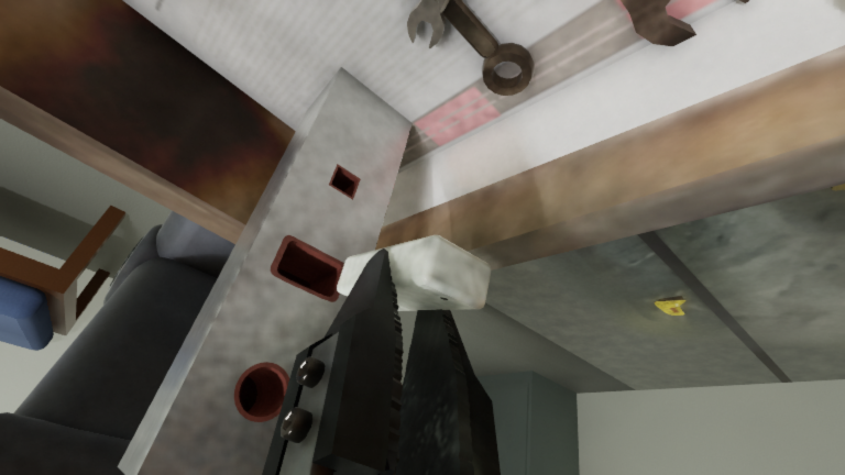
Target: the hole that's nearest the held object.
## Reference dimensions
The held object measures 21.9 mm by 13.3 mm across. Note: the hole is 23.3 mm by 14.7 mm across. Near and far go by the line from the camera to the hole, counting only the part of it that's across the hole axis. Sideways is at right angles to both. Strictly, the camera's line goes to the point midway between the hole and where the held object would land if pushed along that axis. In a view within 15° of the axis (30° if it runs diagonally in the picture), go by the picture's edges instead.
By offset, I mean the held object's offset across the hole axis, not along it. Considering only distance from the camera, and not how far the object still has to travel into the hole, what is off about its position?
It is too far from the camera

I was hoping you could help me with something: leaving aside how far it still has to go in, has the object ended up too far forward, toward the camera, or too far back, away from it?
back

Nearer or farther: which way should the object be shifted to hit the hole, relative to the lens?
Nearer

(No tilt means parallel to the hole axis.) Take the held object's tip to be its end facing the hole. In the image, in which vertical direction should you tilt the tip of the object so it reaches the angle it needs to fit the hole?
Down

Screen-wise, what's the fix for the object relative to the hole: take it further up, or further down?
Take it further up on the screen.

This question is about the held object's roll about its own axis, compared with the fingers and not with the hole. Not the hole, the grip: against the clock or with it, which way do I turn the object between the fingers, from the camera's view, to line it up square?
with

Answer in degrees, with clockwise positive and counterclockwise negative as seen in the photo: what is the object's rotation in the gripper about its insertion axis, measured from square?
-9.7°

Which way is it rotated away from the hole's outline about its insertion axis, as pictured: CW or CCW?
CCW

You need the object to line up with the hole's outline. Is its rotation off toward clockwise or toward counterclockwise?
It's off toward counterclockwise.

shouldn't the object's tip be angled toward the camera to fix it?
yes
